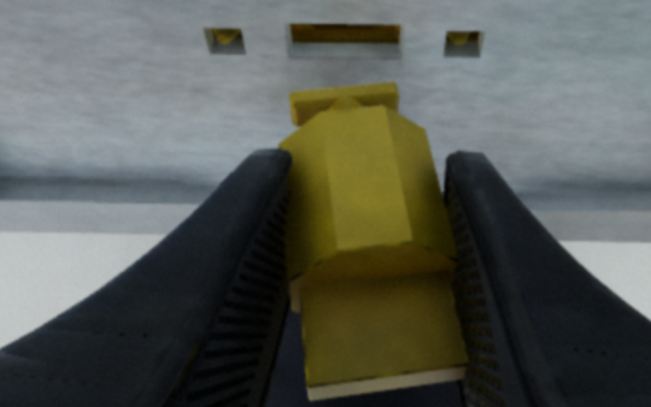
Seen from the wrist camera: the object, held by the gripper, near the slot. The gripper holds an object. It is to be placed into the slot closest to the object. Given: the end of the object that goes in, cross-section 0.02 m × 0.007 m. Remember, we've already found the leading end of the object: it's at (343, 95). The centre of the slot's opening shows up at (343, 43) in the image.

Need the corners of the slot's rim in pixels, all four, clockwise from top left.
(285, 25), (400, 27), (399, 59), (290, 58)
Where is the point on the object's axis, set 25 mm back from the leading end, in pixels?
(361, 209)
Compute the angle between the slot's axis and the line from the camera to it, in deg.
46
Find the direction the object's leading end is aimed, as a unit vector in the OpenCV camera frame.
[-0.14, -0.75, 0.64]
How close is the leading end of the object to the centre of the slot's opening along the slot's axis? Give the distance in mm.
10 mm
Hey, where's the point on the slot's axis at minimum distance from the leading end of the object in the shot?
(341, 82)
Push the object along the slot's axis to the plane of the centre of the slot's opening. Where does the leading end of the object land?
(345, 56)
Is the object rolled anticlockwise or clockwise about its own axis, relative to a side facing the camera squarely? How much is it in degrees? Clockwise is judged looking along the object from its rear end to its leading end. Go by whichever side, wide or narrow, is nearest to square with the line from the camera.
5° clockwise
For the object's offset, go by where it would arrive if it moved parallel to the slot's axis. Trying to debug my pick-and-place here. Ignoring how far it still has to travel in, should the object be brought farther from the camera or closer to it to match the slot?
Closer
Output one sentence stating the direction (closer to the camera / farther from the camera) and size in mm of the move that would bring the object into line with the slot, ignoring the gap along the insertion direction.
Move it 4 mm closer to the camera.
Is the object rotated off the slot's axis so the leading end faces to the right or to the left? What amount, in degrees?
9° left
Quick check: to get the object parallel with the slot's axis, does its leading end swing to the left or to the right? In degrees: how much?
9° right
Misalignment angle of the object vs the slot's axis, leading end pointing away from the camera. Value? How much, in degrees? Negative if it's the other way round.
2
